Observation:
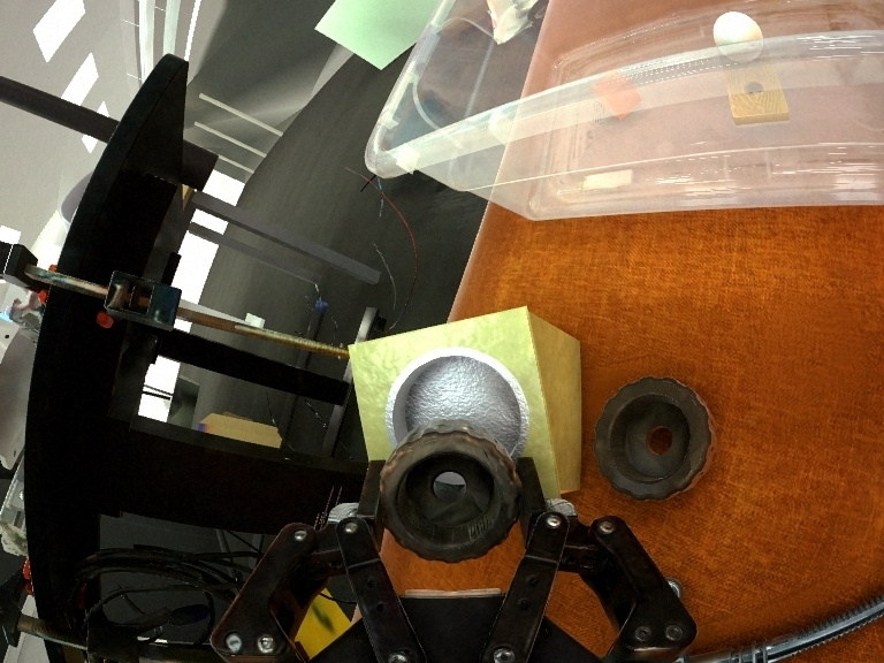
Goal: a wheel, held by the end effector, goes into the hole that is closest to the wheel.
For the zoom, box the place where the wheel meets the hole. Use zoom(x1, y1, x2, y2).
zoom(260, 260, 630, 630)
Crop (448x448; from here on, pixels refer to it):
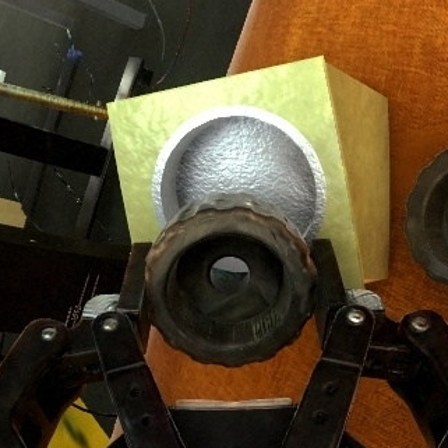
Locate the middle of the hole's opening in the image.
(235, 195)
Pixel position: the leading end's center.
(230, 266)
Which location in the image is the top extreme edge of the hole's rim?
(235, 115)
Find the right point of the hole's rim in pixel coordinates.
(316, 197)
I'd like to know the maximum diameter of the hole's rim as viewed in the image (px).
159
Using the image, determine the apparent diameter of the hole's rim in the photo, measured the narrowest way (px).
152
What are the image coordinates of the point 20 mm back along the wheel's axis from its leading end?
(229, 283)
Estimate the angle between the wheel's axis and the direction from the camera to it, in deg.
18
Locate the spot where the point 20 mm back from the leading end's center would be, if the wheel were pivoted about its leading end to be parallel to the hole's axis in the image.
(216, 282)
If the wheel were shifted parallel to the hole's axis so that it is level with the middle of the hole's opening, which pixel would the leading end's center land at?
(235, 259)
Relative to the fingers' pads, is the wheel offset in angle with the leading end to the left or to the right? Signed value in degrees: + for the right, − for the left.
1
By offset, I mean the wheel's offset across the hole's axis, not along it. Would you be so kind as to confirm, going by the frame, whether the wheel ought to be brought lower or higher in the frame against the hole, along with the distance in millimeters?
Higher, 26.8 mm
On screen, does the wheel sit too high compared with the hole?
No
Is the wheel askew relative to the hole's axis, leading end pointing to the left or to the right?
Left
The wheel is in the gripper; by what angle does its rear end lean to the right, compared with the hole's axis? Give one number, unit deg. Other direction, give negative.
13
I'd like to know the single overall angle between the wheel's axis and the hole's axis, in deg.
13
